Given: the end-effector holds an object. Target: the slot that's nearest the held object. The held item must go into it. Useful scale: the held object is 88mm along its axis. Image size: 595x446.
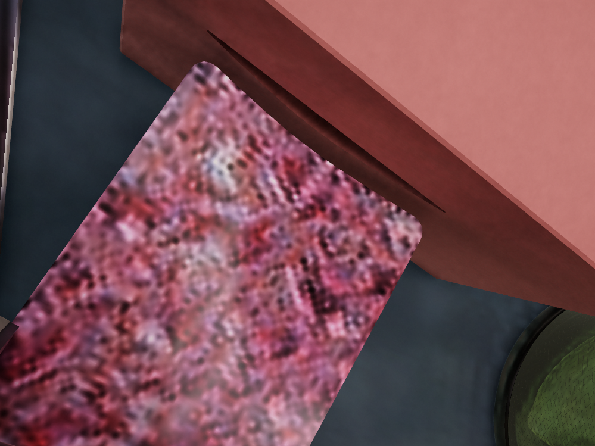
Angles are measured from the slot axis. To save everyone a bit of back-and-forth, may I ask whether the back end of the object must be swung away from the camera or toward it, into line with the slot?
Away
